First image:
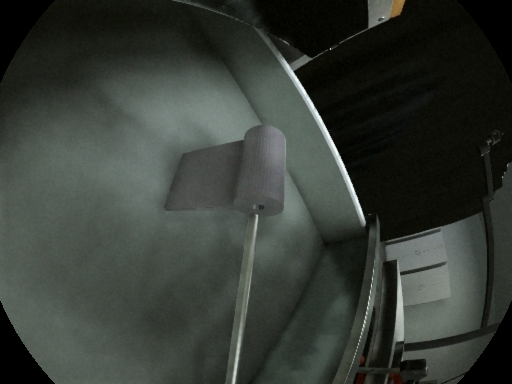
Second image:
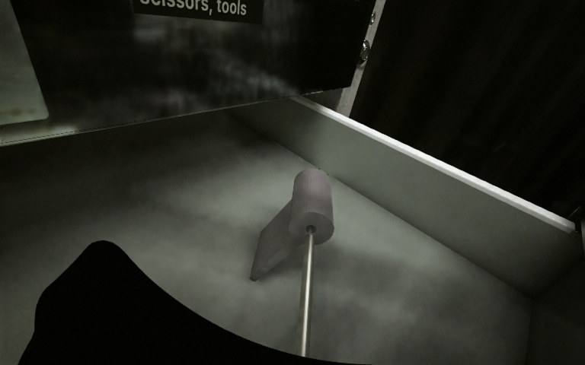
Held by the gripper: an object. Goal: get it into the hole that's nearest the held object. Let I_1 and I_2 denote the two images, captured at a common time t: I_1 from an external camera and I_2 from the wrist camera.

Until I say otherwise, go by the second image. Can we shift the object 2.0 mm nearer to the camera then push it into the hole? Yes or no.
Yes. It's already straight, so go ahead.
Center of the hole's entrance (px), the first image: (258,207)
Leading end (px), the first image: (254,214)
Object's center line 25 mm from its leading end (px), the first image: (246,272)
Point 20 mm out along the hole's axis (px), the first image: (253,253)
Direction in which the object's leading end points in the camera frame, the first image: [0.12, -0.87, 0.48]
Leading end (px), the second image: (310,236)
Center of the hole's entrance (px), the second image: (311,229)
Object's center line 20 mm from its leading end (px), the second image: (308,270)
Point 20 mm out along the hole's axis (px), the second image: (310,262)
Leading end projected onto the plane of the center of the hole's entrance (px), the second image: (310,232)
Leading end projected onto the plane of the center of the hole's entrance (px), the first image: (255,208)

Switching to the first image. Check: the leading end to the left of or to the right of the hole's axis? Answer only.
Left

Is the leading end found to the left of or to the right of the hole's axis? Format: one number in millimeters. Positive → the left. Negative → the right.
+1.3
